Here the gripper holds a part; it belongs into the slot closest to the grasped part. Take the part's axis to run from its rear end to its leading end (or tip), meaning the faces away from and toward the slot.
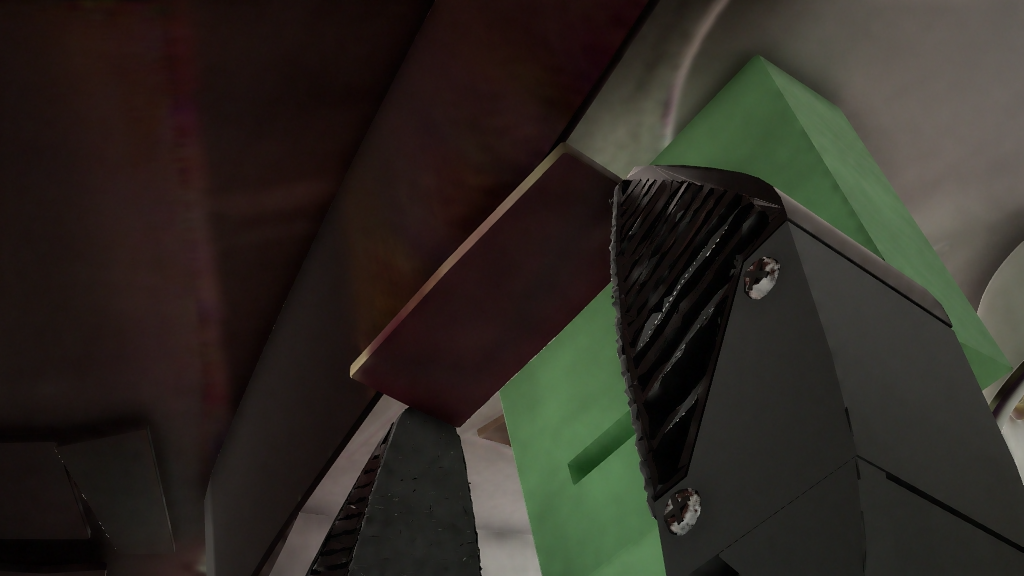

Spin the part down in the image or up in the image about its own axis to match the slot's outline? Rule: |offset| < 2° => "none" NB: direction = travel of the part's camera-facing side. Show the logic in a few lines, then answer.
Across its leading end, its midline runs from (459, 424) to (674, 223)
Matched to the slot, that would run from (459, 425) to (674, 222)
So it's rolled about 1° down in the image
Answer: none

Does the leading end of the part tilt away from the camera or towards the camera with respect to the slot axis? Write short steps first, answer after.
Leading end at (558, 331)
20 mm back along its center line: (464, 280)
If it were straight, that would be at (465, 296)
The difference has a component of 8.2 px away from the camera
At about 3.17 px/mm, that's 8.2 / 3.17 = 2.6 mm
Its rear end leans asin(2.6 / 20) = 7° that way, so its leading end points towards the camera
Answer: Towards

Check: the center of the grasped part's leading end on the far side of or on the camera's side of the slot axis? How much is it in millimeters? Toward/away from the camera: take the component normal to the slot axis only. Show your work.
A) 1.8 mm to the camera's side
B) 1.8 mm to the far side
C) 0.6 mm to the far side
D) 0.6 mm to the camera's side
Leading end at (558, 331), slot at (675, 384)
Gap along the axis ≈ 28.1 mm
Pushed straight in, it lands at (672, 374)
Its miss has a component of 6.6 px away from the camera
Scale that way ≈ 3.75 px/mm
Offset = 6.6 / 3.75 = 1.8 mm
Answer: B

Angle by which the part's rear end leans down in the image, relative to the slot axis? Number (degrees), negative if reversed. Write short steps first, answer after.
Leading end at (558, 331)
20 mm back along its center line: (464, 280)
If it were straight, that would be at (465, 296)
The difference has a component of 15.3 px up in the image
At about 6.16 px/mm, that's 15.3 / 6.16 = 2.5 mm
Its rear end leans asin(2.5 / 20) = 7° that way, so its leading end points down in the image
Answer: -7

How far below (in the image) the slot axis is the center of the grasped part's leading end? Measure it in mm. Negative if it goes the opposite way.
-1.5

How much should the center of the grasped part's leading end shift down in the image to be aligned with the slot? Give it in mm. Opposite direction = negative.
+1.5

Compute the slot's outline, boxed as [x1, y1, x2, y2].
[567, 266, 805, 486]

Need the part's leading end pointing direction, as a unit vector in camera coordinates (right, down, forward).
[0.79, 0.44, 0.43]

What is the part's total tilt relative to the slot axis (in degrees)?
10°
